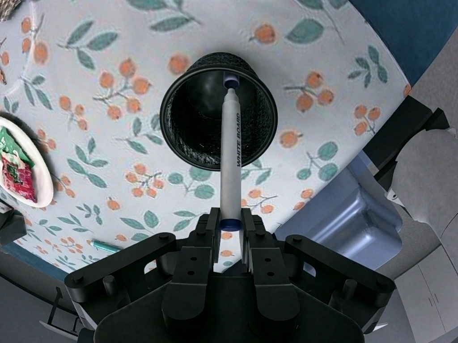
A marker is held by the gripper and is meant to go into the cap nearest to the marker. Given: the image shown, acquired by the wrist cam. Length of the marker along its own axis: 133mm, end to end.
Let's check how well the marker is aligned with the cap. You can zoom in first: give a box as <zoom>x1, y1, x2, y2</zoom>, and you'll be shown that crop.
<zoom>190, 40, 290, 140</zoom>
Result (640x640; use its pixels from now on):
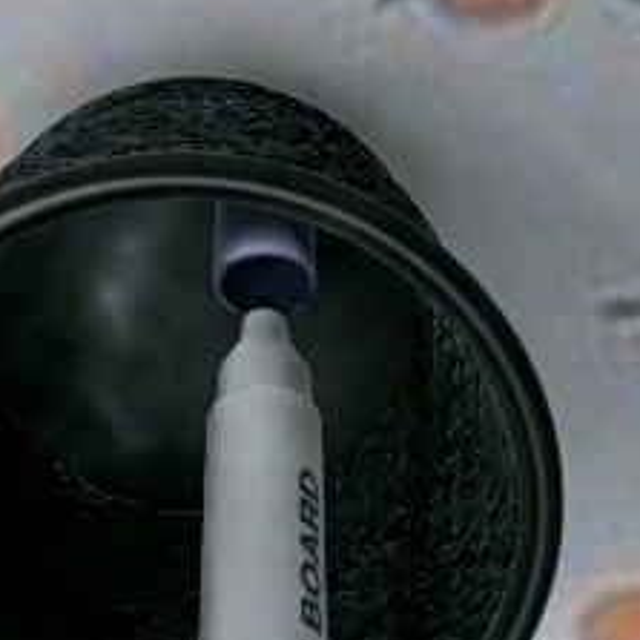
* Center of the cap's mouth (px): [265, 286]
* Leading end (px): [264, 298]
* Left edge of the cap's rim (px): [220, 287]
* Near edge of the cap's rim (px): [264, 256]
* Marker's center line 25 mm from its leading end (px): [264, 417]
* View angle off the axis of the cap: 47.5°
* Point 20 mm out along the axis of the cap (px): [266, 385]
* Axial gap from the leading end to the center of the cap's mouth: 9.1 mm
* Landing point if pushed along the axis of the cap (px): [263, 254]
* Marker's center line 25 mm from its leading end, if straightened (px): [266, 431]
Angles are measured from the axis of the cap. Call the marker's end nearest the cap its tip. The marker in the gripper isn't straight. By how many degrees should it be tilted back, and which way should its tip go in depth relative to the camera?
6.8°, tip toward the camera
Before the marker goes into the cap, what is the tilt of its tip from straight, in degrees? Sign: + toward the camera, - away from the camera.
-6.8°
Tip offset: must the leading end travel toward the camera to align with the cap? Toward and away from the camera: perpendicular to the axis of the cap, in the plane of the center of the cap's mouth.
No
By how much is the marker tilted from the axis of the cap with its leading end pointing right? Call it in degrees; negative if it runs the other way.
0.7
